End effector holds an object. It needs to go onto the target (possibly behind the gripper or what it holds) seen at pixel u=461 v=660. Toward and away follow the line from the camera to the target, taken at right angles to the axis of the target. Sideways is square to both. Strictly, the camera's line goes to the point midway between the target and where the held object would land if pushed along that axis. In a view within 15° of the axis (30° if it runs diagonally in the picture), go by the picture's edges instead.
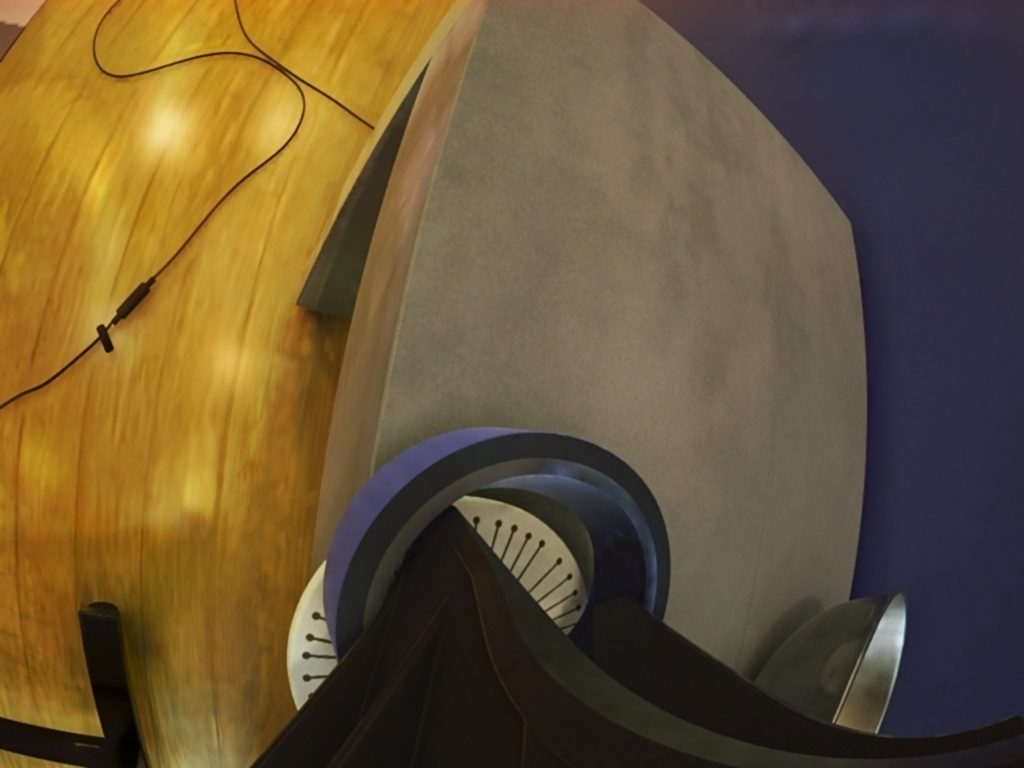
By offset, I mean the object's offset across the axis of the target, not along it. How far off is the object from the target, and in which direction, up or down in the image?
23.0 mm up

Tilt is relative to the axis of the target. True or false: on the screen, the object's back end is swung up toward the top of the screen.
False

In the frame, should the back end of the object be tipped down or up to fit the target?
up
